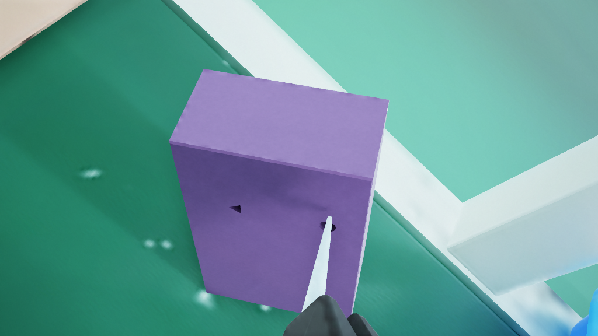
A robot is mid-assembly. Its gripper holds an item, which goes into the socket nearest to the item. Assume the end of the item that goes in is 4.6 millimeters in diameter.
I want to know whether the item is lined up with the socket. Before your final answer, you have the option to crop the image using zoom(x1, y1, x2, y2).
zoom(230, 146, 420, 336)
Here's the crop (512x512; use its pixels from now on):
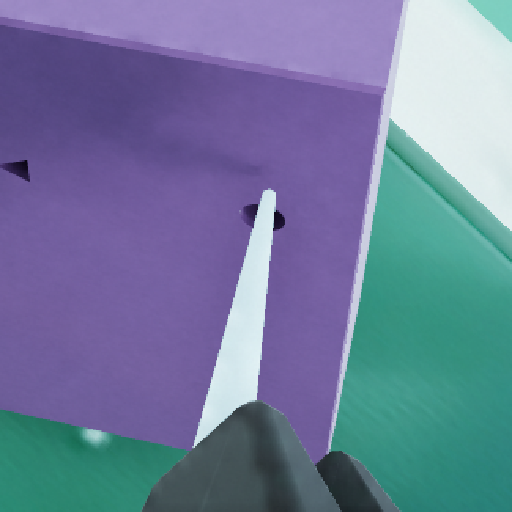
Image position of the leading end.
(269, 194)
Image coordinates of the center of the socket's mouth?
(262, 217)
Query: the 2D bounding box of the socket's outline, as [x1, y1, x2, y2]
[239, 204, 285, 231]
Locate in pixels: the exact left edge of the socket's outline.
(239, 212)
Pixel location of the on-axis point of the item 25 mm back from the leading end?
(234, 382)
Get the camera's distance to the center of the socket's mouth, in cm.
18.8 cm
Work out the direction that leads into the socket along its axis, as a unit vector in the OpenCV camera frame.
[0.23, -0.76, 0.60]
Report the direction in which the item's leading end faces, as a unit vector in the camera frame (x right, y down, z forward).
[0.17, -0.66, 0.73]
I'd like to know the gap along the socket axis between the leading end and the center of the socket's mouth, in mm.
3 mm
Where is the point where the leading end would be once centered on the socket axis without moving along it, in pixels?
(256, 239)
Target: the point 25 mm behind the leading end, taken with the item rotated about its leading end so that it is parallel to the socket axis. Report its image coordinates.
(217, 403)
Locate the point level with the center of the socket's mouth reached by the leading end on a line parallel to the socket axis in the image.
(274, 171)
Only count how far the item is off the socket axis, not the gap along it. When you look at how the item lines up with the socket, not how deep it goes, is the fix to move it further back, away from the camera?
Yes
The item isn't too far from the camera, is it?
No, it isn't.
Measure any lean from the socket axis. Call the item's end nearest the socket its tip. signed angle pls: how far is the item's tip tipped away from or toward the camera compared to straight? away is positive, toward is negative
+9.9°
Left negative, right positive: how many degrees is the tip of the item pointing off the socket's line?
-2.5°
